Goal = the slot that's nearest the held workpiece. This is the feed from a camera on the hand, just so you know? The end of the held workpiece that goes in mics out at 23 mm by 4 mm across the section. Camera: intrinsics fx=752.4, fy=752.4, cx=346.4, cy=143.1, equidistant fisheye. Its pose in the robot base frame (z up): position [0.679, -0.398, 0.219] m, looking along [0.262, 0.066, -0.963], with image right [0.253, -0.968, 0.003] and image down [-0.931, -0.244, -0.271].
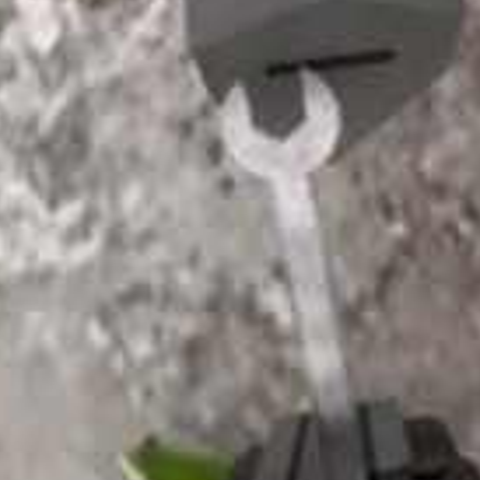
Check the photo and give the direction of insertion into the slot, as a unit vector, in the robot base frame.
[0.92, 0.38, 0.00]

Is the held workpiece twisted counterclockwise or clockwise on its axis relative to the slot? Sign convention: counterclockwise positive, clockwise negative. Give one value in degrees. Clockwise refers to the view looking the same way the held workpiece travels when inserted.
3.4

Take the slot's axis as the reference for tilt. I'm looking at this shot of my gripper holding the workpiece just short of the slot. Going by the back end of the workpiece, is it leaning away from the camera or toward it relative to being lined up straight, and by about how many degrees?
Away from the camera, 3.9°

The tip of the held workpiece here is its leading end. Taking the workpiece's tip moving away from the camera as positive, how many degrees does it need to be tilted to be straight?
3.9°

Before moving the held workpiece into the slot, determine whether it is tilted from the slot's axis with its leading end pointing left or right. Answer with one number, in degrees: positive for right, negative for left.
-3.4

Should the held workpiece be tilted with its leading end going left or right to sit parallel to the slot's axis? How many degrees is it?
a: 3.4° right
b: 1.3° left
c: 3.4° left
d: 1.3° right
a

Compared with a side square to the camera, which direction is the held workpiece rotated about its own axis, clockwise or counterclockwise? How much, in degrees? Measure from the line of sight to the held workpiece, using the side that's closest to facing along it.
Counterclockwise, 4.3°

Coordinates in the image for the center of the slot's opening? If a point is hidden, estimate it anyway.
(329,63)

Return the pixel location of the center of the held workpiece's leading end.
(271,72)

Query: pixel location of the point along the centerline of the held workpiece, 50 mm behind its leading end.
(320,332)

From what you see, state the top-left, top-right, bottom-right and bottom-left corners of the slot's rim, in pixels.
(263,65), (395,48), (393,61), (266,77)

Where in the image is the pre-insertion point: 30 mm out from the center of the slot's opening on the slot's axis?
(351,213)

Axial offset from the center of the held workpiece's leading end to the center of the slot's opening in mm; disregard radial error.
1 mm

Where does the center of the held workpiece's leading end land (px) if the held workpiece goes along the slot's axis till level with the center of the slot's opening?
(270,66)
